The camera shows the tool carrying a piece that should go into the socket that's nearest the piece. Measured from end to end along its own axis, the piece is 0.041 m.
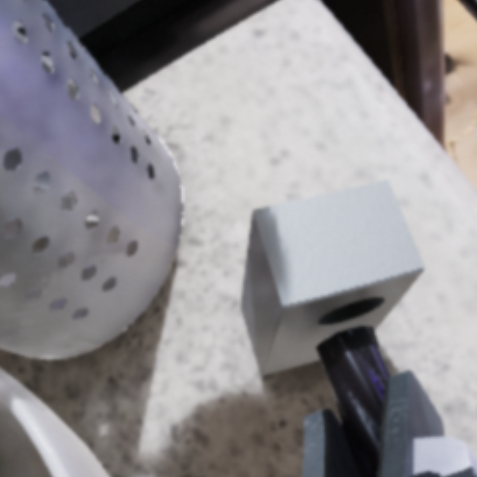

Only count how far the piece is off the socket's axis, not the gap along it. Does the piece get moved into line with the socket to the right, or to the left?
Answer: right

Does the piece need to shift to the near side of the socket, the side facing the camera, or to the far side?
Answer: near
